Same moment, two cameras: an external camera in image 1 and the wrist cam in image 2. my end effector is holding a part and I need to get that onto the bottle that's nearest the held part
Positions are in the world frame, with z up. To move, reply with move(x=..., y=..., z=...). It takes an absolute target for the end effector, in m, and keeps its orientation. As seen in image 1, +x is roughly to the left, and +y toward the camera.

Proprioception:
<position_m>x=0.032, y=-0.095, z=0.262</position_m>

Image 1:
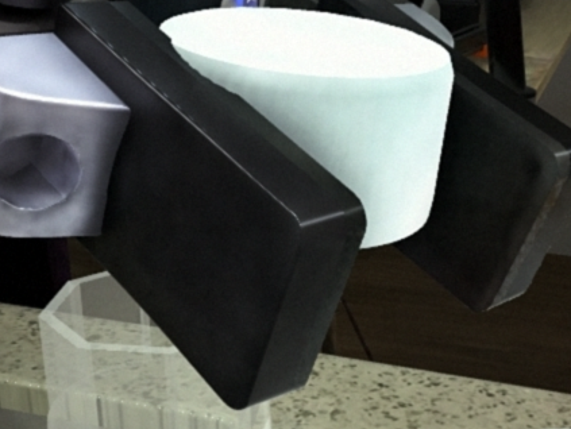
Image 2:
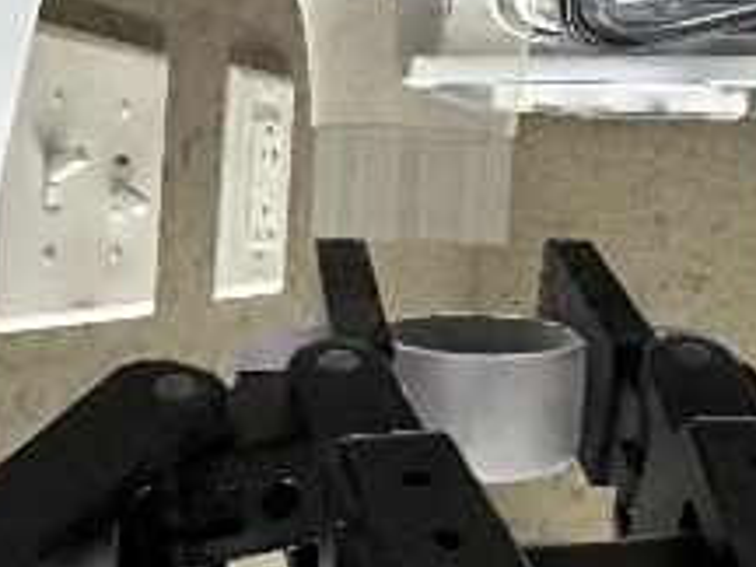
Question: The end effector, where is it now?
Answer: x=0.032, y=-0.095, z=0.262
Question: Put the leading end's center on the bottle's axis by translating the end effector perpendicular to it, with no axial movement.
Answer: move(x=0.047, y=-0.093, z=0.262)
